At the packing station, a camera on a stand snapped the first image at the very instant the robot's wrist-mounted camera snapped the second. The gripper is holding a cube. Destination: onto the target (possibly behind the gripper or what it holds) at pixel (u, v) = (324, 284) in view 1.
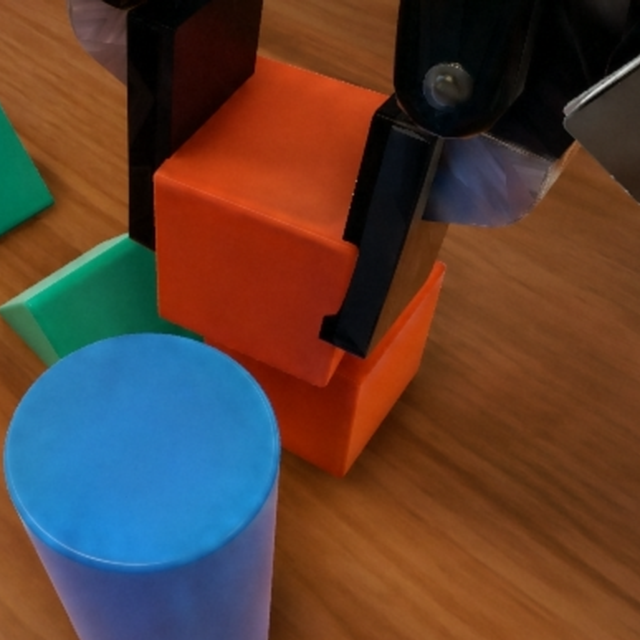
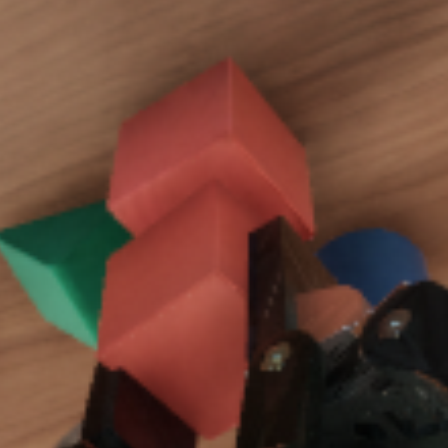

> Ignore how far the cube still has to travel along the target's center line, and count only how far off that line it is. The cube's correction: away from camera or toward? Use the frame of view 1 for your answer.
Away from the camera.

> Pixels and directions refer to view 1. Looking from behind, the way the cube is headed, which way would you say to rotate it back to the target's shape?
Clockwise.

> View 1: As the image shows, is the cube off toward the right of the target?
No

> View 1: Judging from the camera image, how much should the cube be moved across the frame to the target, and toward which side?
7 mm toward the right

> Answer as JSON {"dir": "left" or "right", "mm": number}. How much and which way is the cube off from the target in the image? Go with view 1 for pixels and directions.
{"dir": "left", "mm": 7}

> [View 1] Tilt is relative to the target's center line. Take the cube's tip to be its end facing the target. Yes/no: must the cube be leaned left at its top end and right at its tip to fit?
yes

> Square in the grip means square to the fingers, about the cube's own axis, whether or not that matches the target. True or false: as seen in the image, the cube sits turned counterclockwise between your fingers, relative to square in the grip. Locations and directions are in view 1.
True

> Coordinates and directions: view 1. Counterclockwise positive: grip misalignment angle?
+5°
